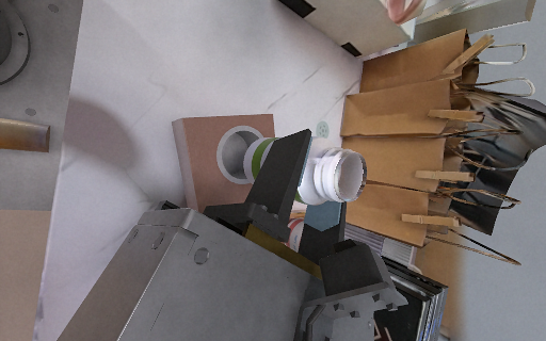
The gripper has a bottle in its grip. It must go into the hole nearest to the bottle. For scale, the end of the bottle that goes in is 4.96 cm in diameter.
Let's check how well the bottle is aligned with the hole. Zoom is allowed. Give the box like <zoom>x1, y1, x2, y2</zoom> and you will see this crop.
<zoom>170, 30, 400, 260</zoom>
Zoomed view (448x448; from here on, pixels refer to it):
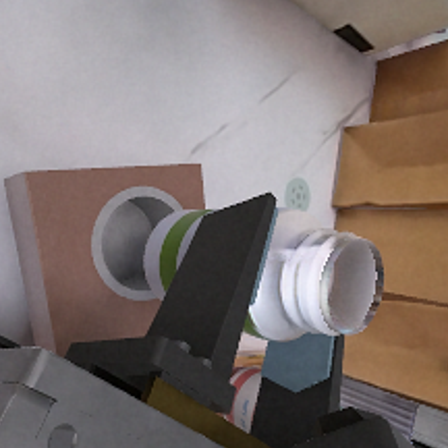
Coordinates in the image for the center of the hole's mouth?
[146, 244]
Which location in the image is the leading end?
[184, 259]
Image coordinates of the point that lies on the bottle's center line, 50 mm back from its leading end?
[253, 270]
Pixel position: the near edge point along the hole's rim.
[101, 237]
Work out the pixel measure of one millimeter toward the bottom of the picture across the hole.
1.8
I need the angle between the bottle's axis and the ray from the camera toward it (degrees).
34°
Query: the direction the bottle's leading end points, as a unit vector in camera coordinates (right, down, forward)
[-0.59, -0.12, 0.80]
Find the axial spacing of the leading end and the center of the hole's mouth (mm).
25.5 mm
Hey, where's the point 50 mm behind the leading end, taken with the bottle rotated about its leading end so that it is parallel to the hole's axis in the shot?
[254, 269]
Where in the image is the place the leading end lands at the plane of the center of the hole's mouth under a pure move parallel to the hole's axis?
[158, 255]
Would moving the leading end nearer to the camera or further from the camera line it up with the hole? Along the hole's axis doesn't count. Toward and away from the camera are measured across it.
Nearer
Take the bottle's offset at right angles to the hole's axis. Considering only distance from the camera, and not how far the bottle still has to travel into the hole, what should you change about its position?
Move it closer to the camera
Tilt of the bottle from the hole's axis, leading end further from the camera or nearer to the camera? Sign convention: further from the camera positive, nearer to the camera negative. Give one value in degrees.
1
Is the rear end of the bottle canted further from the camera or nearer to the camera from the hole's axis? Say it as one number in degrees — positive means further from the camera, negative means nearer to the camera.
-1
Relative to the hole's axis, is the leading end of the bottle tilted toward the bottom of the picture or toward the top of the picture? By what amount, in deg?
0°
